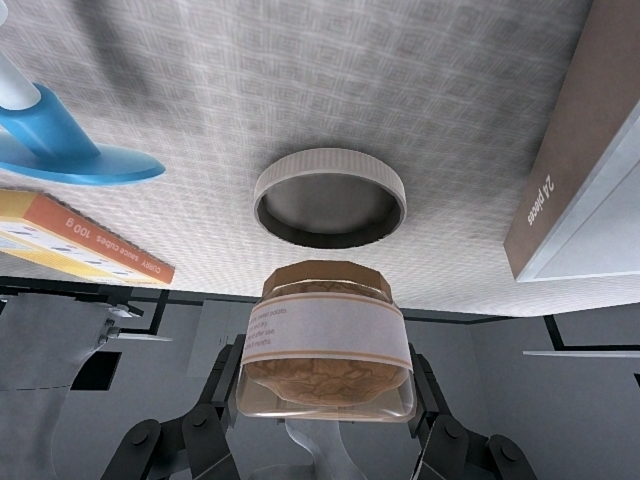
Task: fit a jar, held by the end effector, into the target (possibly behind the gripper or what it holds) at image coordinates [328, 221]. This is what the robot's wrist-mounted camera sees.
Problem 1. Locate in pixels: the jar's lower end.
[326, 291]
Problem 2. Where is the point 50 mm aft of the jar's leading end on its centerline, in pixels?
[325, 385]
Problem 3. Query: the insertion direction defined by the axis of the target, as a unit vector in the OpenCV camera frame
[0.04, -0.90, 0.43]
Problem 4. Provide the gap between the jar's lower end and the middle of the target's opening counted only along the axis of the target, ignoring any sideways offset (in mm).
31.7 mm
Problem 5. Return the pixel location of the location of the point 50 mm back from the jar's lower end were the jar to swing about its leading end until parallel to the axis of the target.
[324, 385]
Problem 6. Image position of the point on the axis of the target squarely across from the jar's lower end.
[326, 276]
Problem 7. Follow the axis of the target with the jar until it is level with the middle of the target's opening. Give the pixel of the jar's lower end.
[327, 244]
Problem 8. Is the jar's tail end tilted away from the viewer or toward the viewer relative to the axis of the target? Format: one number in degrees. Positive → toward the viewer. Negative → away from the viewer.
10
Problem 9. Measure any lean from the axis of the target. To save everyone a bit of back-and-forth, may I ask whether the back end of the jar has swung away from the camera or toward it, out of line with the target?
Toward
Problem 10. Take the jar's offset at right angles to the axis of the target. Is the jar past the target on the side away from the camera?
Yes
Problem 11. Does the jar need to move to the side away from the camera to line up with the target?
No
